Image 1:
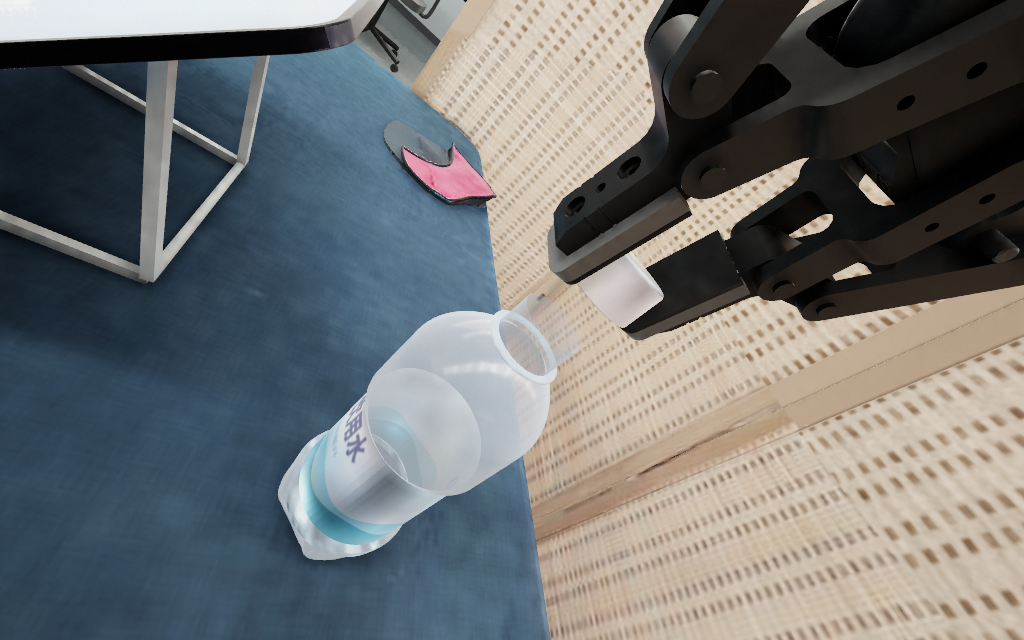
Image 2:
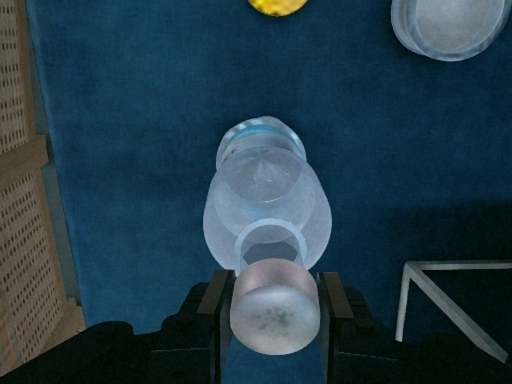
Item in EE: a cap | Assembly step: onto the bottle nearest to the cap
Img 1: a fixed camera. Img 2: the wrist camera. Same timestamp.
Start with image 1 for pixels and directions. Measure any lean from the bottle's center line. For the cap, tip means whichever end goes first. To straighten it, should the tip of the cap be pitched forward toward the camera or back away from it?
The tip should be pitched back away from the camera.
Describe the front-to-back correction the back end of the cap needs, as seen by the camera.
Leaning toward the camera
